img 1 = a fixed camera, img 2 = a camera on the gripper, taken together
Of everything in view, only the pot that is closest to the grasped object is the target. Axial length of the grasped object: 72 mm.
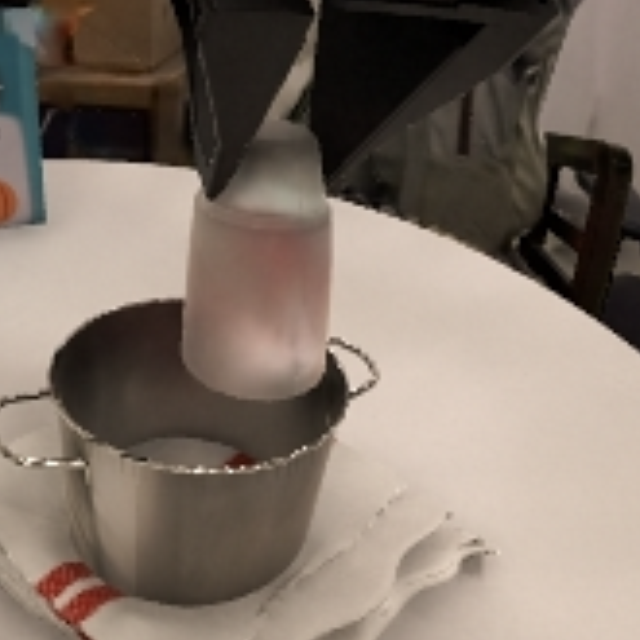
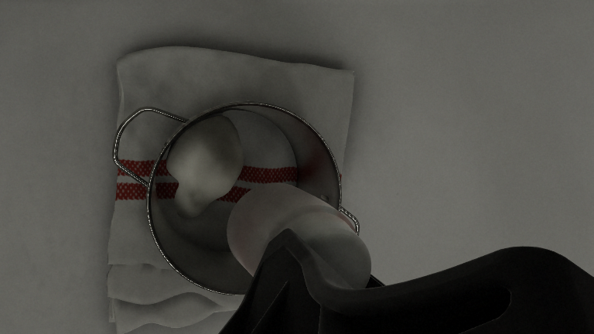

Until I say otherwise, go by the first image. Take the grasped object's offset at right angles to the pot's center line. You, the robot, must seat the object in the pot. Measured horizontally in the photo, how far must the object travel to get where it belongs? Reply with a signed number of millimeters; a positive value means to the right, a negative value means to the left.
-16.4 mm
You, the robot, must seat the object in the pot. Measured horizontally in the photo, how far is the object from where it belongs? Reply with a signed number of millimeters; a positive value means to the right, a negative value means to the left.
+16.4 mm
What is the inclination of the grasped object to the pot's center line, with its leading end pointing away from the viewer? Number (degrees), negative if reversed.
2
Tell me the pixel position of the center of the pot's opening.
x=199, y=371
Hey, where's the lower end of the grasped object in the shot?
x=253, y=357
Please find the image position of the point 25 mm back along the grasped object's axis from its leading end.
x=262, y=287
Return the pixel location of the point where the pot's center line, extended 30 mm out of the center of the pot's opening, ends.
x=204, y=285
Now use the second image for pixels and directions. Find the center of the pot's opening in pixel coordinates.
x=249, y=201
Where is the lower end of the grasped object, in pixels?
x=273, y=228
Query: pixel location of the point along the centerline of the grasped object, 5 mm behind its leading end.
x=276, y=231
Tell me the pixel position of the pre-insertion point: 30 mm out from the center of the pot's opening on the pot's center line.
x=264, y=215
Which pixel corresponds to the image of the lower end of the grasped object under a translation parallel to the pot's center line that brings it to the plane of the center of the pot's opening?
x=270, y=225
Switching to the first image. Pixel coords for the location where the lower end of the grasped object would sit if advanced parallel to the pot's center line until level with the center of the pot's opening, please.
x=251, y=372
